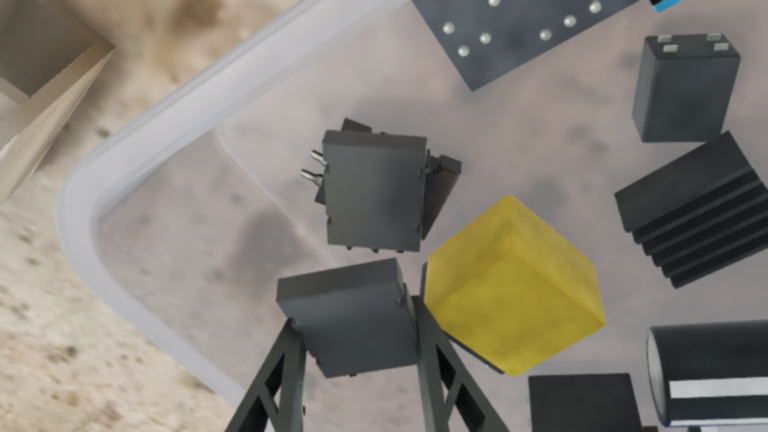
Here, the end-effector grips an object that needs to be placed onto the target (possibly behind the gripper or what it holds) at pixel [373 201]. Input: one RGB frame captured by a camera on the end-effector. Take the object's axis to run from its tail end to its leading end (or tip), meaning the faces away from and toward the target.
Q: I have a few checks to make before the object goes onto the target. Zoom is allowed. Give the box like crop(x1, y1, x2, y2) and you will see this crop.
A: crop(140, 0, 500, 360)
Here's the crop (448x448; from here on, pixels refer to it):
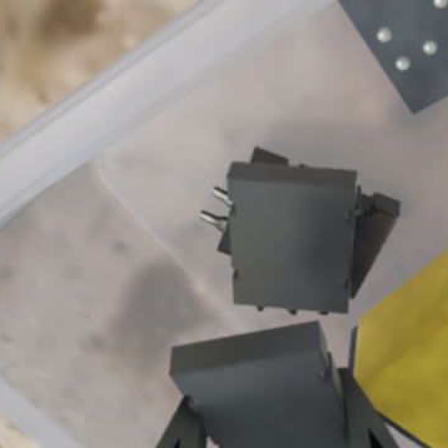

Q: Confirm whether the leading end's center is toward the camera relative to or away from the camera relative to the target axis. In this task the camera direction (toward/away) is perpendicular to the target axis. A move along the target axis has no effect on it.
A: Away

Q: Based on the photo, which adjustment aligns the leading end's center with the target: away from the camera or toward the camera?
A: Toward

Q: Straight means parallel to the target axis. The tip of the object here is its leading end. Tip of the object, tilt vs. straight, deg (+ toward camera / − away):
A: 8°

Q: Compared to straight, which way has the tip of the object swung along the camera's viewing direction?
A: Toward the camera

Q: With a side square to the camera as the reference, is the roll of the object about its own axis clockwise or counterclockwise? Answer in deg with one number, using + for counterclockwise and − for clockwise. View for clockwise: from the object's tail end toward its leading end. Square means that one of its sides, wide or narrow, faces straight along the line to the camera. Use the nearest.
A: 15

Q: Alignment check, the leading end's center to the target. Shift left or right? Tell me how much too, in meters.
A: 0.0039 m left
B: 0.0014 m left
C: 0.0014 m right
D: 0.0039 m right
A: B

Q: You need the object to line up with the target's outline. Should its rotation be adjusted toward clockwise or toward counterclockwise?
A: It should be adjusted toward clockwise.

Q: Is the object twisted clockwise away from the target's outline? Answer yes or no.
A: No

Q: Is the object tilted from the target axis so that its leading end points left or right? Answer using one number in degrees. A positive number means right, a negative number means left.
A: -10
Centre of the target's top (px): [290, 250]
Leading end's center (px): [271, 386]
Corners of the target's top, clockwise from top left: [225, 176], [356, 186], [348, 316], [232, 305]
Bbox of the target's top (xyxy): [225, 176, 356, 316]
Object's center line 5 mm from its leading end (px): [271, 417]
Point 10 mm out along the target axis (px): [281, 290]
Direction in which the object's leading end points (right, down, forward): [-0.04, -0.73, 0.68]
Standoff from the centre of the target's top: 0.0245 m
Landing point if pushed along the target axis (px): [293, 277]
